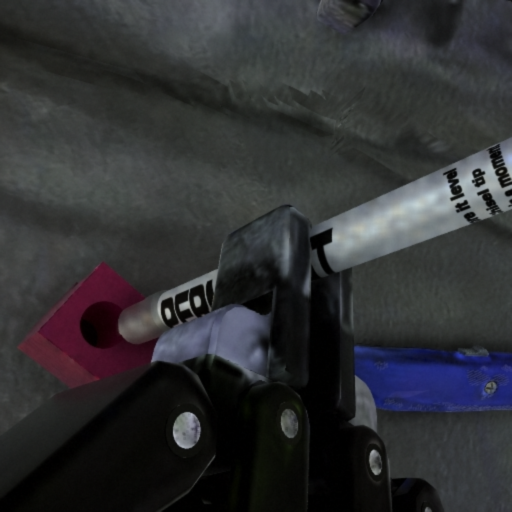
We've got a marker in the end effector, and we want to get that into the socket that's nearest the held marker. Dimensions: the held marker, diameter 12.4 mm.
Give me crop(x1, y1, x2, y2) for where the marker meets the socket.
crop(30, 220, 210, 400)
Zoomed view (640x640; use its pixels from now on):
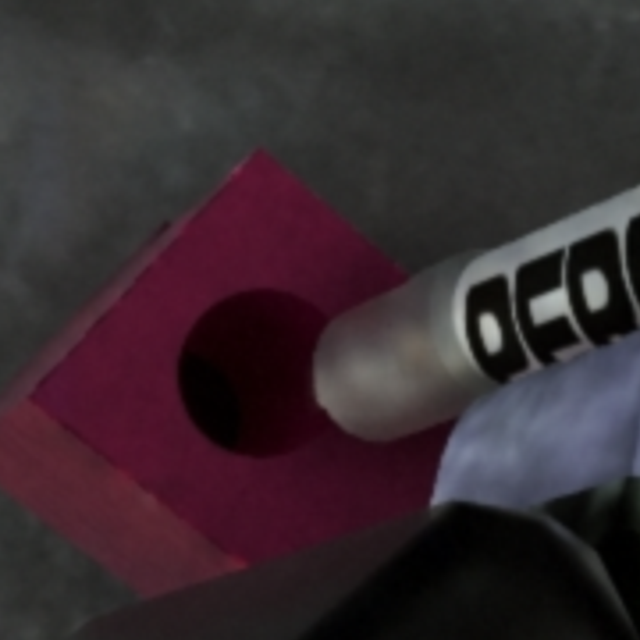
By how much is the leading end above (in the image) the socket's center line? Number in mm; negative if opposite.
-4
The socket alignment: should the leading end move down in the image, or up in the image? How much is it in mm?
up, 4 mm
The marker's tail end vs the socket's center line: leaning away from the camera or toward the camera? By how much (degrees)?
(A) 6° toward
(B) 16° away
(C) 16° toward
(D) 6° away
B
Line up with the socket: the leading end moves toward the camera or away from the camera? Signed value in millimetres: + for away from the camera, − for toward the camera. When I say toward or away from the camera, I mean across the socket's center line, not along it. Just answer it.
-4
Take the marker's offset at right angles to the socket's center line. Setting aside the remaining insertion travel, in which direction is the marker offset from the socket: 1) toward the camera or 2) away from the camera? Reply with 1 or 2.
2
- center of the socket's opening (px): (265, 372)
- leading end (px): (323, 394)
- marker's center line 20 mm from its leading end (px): (464, 337)
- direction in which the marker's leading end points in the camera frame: [-0.73, 0.32, 0.60]
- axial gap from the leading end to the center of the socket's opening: 0 mm
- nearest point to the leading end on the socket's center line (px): (265, 372)
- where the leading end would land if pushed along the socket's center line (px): (323, 394)
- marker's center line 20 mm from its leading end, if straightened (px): (403, 360)
